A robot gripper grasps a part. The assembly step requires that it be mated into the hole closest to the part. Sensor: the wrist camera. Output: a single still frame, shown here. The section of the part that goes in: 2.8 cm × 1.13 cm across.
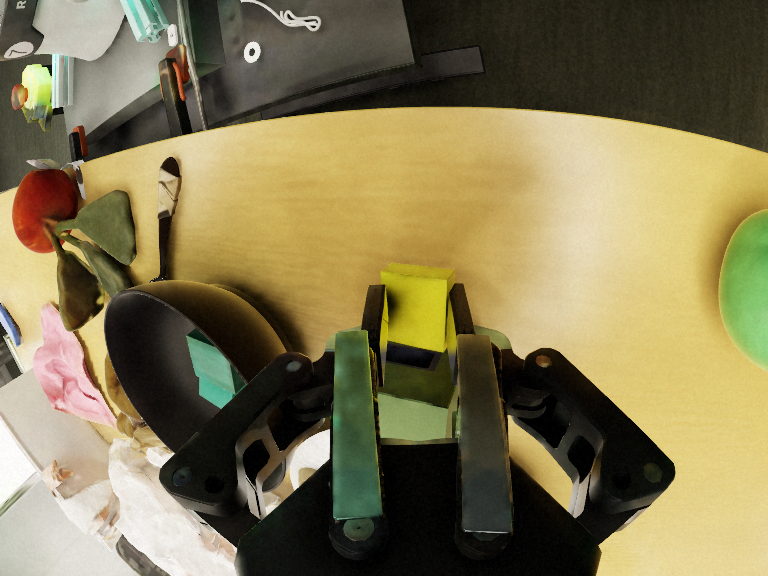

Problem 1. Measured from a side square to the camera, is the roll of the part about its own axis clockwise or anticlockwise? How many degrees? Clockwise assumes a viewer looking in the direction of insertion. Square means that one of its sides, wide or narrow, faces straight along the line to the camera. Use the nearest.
Clockwise, 23°
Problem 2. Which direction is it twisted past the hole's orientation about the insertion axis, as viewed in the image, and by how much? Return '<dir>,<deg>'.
clockwise,5
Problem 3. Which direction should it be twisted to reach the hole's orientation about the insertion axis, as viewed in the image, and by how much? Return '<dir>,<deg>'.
counterclockwise,5
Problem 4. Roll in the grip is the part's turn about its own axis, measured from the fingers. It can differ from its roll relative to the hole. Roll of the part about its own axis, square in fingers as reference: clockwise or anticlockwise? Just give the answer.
Clockwise
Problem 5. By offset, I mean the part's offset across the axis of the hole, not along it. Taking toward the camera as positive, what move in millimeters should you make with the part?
-7 mm
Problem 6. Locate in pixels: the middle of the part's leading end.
[417, 340]
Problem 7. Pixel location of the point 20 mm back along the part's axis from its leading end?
[417, 299]
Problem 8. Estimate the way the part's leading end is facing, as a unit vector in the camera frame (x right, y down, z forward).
[0.04, 0.92, 0.40]
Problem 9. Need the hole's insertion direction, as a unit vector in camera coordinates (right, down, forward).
[0.03, 0.91, 0.42]
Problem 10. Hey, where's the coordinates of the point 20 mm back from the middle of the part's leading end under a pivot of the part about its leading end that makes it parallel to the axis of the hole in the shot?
[418, 299]
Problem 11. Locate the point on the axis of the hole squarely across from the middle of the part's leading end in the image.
[401, 331]
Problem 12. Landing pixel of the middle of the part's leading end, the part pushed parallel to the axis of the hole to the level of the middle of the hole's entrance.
[417, 364]
